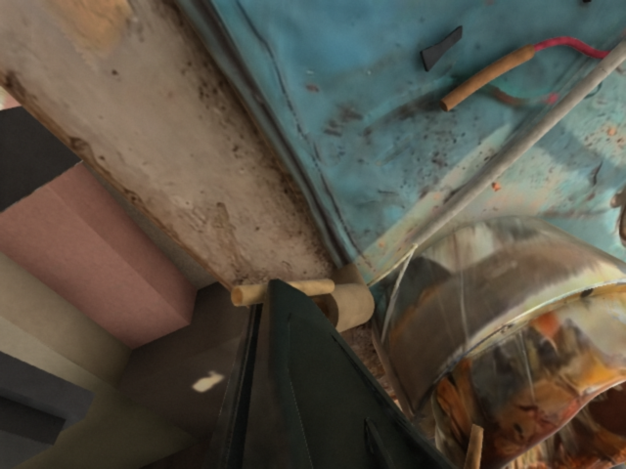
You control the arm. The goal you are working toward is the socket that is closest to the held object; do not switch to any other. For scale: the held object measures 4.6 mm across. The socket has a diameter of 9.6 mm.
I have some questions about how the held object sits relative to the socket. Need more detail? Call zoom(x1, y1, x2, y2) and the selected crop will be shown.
zoom(260, 220, 400, 360)
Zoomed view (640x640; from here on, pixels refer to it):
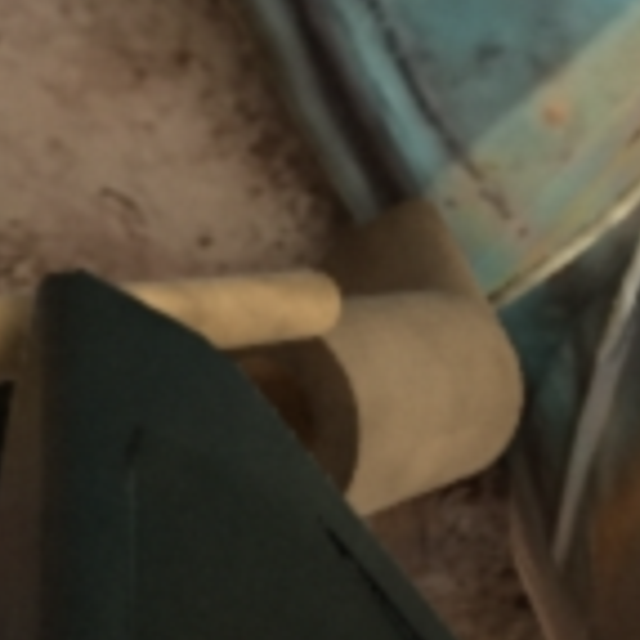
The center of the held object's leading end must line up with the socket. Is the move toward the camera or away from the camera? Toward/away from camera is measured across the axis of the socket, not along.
away
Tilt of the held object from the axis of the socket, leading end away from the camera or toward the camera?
toward
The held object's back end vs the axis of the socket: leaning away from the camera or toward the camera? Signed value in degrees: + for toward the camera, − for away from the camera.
-5.2
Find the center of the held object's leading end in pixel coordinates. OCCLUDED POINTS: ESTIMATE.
(314, 302)
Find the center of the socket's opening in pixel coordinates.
(259, 423)
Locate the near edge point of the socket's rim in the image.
(314, 416)
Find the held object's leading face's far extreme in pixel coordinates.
(288, 307)
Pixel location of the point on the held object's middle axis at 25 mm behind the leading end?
(56, 331)
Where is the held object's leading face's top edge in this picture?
(308, 270)
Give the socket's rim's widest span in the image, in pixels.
133 px
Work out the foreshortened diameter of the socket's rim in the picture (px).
106 px
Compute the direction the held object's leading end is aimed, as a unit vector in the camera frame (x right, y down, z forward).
[0.62, 0.08, 0.78]
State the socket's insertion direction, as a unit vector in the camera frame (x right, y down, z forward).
[0.55, 0.10, 0.83]
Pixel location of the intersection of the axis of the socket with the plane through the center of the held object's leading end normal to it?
(247, 426)
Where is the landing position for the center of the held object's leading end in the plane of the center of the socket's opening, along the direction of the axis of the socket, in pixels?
(325, 301)
